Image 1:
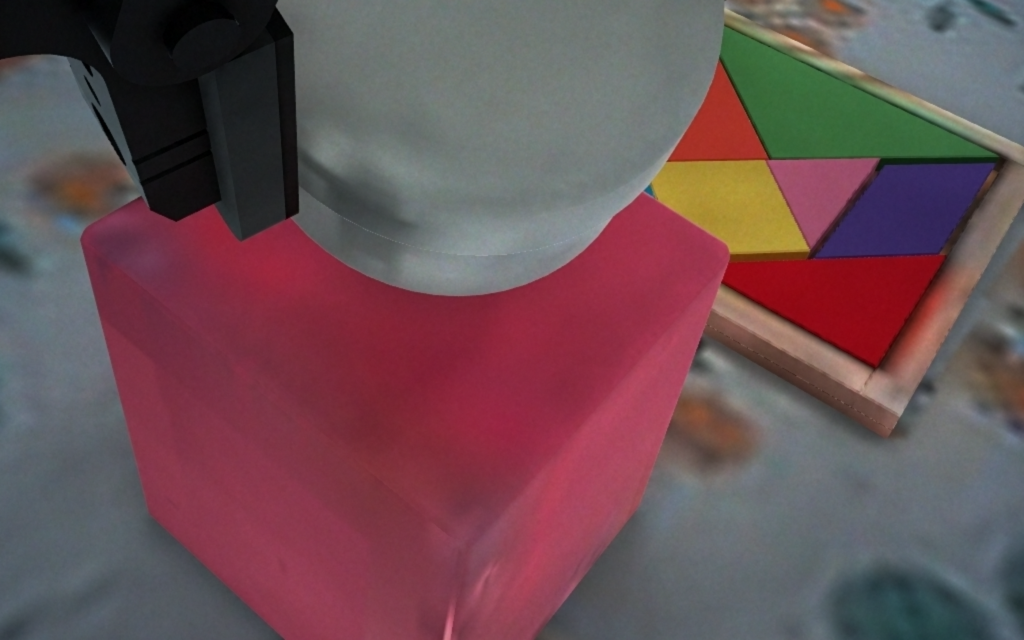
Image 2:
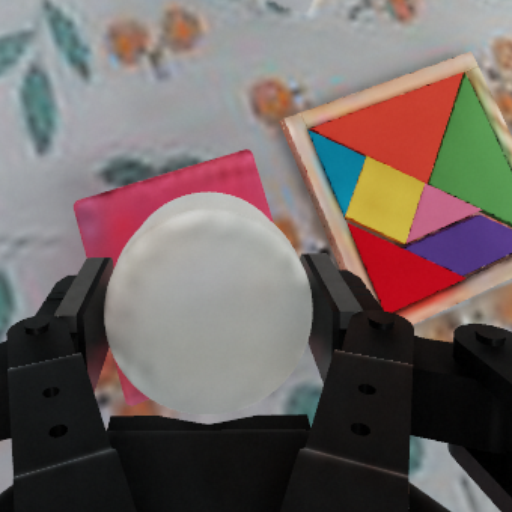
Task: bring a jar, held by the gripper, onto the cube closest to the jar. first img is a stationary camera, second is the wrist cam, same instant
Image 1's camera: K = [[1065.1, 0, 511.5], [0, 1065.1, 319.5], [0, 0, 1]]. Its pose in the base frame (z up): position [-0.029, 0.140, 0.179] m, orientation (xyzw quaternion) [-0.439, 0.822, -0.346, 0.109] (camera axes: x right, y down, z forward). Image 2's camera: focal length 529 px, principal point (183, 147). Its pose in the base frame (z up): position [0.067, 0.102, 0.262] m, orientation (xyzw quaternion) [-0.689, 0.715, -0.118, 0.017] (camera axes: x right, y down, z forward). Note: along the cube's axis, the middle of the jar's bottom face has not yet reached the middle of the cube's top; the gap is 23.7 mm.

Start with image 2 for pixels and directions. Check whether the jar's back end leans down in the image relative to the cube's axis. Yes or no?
yes
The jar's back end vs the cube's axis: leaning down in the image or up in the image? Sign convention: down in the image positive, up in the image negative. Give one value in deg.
20
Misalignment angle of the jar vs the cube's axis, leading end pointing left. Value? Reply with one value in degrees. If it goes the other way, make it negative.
-10
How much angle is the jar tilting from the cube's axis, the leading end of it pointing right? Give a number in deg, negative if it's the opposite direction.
10
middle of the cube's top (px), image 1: (428, 240)
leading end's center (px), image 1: (444, 107)
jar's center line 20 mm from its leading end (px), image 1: (462, 15)
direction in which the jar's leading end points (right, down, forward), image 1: [-0.16, 0.32, 0.93]
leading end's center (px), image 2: (206, 272)
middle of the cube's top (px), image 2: (193, 269)
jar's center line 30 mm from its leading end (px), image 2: (205, 318)
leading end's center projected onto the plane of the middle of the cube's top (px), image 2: (194, 270)
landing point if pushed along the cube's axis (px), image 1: (431, 240)
